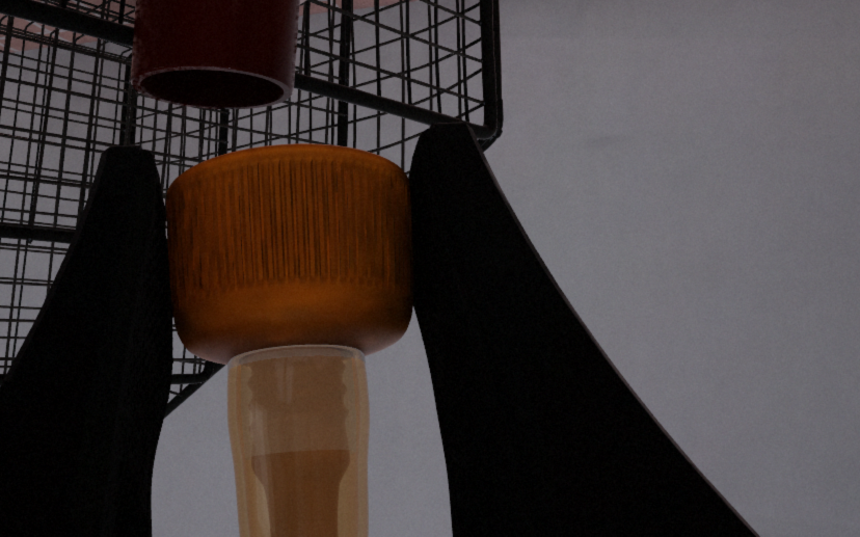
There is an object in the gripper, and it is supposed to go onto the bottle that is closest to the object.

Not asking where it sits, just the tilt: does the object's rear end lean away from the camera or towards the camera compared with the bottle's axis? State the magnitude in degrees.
Towards, 13.2 degrees

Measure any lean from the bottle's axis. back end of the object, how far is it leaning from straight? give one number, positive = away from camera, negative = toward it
-13.2°

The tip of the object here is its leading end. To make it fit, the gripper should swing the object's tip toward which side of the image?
Right

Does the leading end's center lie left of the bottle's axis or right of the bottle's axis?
Right

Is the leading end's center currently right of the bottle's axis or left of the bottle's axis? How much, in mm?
Right, 11 mm

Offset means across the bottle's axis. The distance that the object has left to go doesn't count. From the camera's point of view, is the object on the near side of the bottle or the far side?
The near side.

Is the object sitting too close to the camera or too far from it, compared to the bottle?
Too close

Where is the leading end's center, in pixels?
[288, 192]

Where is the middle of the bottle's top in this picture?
[212, 90]

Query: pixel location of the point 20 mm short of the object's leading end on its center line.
[296, 343]

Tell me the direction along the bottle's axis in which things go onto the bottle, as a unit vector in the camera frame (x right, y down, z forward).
[0.03, -0.97, 0.23]

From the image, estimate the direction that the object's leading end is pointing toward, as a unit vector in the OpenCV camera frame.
[-0.06, -0.90, 0.44]

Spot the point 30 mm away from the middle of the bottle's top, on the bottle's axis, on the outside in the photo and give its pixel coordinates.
[201, 293]

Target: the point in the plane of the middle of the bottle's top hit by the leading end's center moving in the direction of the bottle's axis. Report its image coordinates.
[292, 73]

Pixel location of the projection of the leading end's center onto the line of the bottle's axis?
[206, 199]

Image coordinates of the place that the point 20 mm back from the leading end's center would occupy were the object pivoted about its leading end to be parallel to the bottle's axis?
[282, 346]
